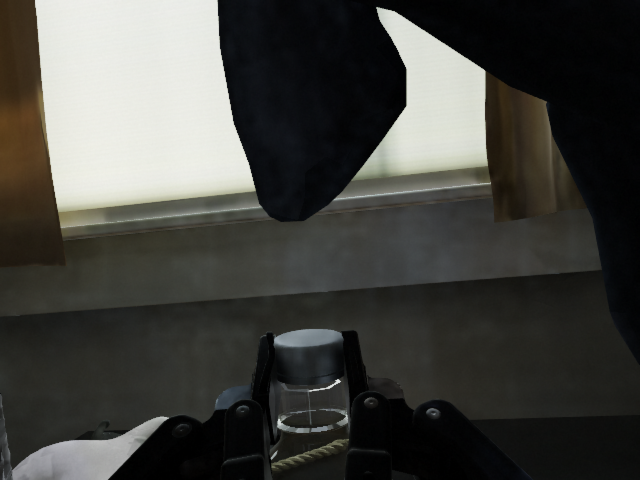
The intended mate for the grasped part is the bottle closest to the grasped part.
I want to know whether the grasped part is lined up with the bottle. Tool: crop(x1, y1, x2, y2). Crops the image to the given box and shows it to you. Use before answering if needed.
crop(260, 330, 370, 440)
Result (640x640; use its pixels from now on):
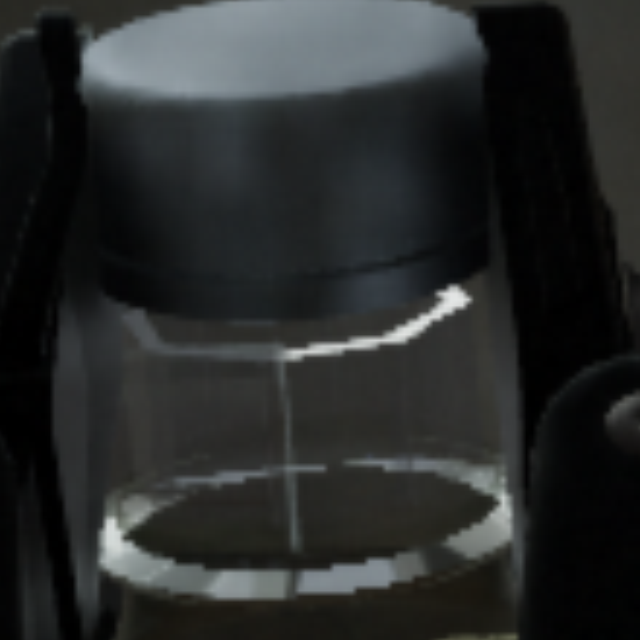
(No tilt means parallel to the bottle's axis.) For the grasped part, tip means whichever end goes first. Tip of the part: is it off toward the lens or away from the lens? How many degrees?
Away from the lens, 4°
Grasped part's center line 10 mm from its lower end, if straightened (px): [282, 98]
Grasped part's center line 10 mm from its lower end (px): [285, 101]
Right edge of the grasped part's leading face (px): [506, 231]
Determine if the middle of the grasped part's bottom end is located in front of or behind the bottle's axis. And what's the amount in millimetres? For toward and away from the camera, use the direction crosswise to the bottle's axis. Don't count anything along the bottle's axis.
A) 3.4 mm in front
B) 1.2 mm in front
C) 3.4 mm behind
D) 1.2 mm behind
C
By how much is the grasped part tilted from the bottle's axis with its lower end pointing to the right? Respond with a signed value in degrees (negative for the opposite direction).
-1
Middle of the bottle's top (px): [294, 307]
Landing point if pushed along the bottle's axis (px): [298, 293]
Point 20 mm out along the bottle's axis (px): [269, 5]
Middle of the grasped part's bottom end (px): [294, 247]
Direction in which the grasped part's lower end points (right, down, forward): [0.06, 1.00, 0.07]
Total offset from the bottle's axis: 3.5 mm
